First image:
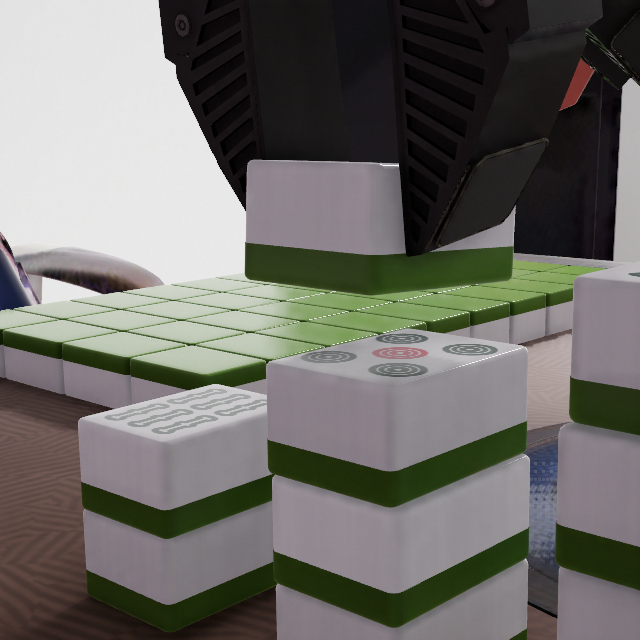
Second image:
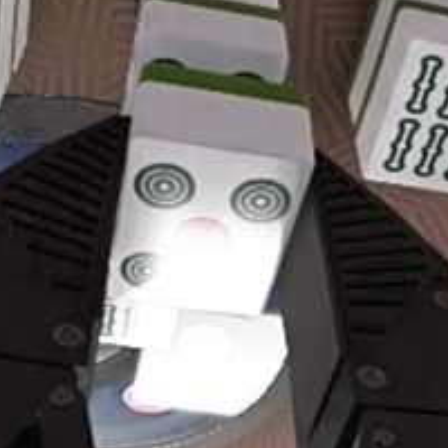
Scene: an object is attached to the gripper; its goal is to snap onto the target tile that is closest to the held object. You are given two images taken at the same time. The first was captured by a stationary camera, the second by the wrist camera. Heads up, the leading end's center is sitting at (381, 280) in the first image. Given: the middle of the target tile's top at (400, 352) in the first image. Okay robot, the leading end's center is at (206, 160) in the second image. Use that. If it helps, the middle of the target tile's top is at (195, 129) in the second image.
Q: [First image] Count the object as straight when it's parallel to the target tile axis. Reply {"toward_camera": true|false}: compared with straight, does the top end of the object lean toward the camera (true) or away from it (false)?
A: {"toward_camera": false}
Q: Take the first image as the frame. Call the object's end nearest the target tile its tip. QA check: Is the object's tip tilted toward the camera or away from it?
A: The tip is tilted 3° toward the camera.
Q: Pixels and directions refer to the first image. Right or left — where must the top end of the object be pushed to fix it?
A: It must be pushed to the left.
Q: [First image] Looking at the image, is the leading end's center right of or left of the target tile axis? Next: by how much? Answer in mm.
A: left, 3.9 mm
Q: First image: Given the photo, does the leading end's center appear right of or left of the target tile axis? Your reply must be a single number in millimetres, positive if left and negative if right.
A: +3.9
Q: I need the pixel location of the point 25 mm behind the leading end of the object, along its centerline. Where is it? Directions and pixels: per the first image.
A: (385, 163)
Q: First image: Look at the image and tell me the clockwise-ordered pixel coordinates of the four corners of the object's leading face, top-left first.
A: (239, 280), (389, 268), (516, 281), (371, 297)
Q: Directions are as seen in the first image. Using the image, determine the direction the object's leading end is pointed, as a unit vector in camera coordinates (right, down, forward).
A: [-0.03, 0.99, 0.14]
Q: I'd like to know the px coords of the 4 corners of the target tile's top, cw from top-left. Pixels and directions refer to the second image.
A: (137, 29), (291, 56), (245, 216), (111, 195)
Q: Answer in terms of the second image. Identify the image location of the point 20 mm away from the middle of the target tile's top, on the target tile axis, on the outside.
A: (193, 180)
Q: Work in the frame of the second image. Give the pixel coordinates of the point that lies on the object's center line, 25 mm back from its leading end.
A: (202, 238)
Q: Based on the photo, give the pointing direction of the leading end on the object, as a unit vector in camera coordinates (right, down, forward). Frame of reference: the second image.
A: [0.05, -0.65, 0.76]
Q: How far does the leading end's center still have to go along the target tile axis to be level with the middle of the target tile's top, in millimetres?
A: 16.0 mm
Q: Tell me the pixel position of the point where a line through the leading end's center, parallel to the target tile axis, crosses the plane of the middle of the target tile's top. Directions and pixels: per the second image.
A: (208, 120)
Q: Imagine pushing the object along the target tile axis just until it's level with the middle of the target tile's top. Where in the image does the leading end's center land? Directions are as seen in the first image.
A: (381, 353)
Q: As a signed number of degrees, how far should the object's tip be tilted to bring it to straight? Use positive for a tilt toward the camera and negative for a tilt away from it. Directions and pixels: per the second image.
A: -3°
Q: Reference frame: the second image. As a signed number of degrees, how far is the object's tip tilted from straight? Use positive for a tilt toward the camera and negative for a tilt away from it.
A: +3°
